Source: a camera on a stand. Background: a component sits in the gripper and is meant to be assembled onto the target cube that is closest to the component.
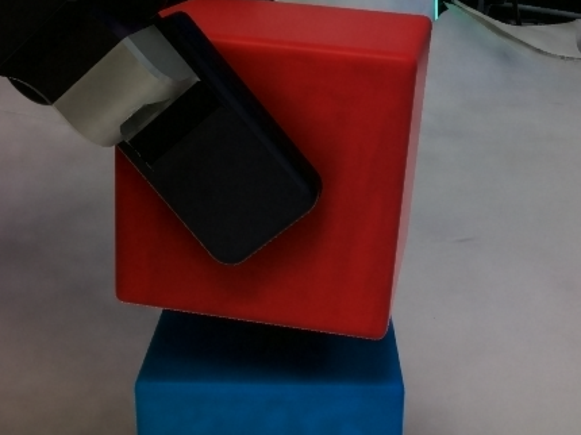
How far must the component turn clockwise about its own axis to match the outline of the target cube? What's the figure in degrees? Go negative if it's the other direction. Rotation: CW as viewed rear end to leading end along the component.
-9
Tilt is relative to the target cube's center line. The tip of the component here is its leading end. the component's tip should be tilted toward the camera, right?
yes
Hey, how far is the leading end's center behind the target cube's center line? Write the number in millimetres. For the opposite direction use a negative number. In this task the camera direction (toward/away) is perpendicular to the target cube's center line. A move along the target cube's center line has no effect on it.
-3
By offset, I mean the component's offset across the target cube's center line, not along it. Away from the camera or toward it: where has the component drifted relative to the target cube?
Toward it
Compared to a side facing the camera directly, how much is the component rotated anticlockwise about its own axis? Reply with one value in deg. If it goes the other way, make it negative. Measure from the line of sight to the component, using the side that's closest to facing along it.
-10
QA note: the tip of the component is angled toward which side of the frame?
Left
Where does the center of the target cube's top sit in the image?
[274, 325]
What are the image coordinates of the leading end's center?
[274, 270]
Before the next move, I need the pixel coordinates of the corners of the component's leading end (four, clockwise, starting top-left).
[192, 213], [406, 241], [384, 344], [112, 304]
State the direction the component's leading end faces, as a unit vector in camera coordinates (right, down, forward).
[-0.07, 0.94, 0.35]
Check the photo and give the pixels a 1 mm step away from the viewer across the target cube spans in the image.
2.1
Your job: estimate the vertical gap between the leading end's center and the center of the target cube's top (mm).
14 mm
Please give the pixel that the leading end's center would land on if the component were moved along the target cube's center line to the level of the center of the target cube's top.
[275, 332]
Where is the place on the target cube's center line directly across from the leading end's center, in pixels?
[274, 264]
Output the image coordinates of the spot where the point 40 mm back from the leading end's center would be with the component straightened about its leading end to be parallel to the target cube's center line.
[274, 70]
